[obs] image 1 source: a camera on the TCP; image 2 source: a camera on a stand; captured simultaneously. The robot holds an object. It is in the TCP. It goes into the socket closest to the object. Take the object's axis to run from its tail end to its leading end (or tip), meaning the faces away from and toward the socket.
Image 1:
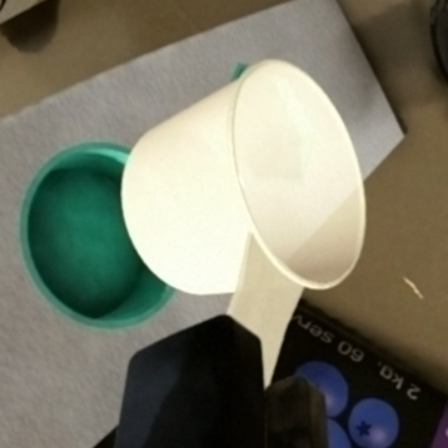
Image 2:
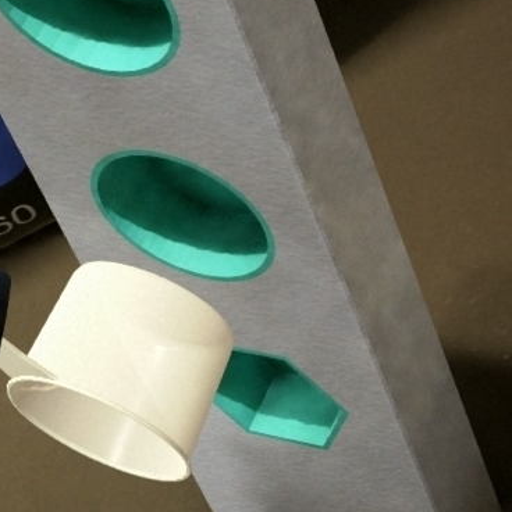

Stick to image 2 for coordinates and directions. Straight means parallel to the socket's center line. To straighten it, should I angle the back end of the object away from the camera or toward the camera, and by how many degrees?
Toward the camera, 8 degrees

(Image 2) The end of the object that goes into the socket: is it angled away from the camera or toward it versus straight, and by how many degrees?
Toward the camera, 8°

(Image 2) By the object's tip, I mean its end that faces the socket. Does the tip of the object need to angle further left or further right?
Further right

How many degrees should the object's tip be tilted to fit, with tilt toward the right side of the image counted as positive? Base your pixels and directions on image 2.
3°

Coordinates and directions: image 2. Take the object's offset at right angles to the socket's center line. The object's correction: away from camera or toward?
Toward the camera.

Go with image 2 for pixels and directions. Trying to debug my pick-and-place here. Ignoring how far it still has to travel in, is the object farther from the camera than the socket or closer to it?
Farther

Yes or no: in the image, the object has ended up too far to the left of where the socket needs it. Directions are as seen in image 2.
No
